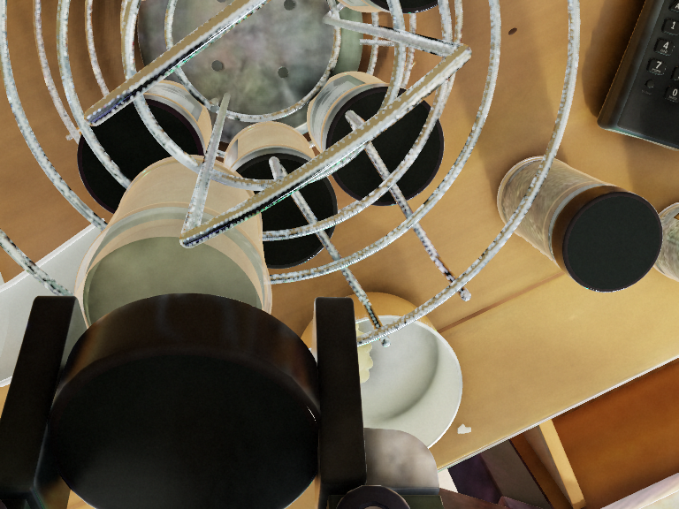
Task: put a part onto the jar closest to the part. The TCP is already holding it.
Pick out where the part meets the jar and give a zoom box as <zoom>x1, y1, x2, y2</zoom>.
<zoom>20, 89, 440, 509</zoom>
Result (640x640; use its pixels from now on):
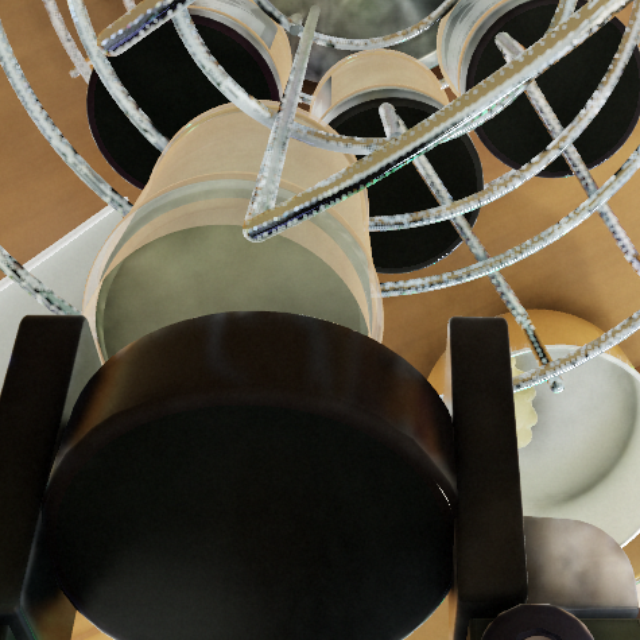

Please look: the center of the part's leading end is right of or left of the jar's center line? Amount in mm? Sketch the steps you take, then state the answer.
Leading end at [267, 465], jar at [233, 331]
Gap along the axis ≈ 40.3 mm
Pushed straight on, it lands at [280, 338]
Its miss has a component of 47.5 px right
Scale that way ≈ 6.91 px/mm
Offset = 47.5 / 6.91 = 6.9 mm
=> 6.9 mm right

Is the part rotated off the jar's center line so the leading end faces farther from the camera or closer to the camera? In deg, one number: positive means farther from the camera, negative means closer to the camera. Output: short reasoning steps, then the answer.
If it were straight, the part would be seen about 27° from end-on
It's seen about 44° from end-on
Its tail end leans 44 - 27 = 17° farther from the camera, so its leading end points closer to the camera
=> -17

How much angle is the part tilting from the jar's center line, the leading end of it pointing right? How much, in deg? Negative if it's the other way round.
0

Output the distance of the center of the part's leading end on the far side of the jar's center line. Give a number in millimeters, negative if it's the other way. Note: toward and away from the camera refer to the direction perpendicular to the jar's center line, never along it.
0.0
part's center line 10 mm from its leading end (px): [257, 530]
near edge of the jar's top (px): [252, 209]
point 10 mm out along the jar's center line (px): [228, 357]
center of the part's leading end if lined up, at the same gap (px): [206, 457]
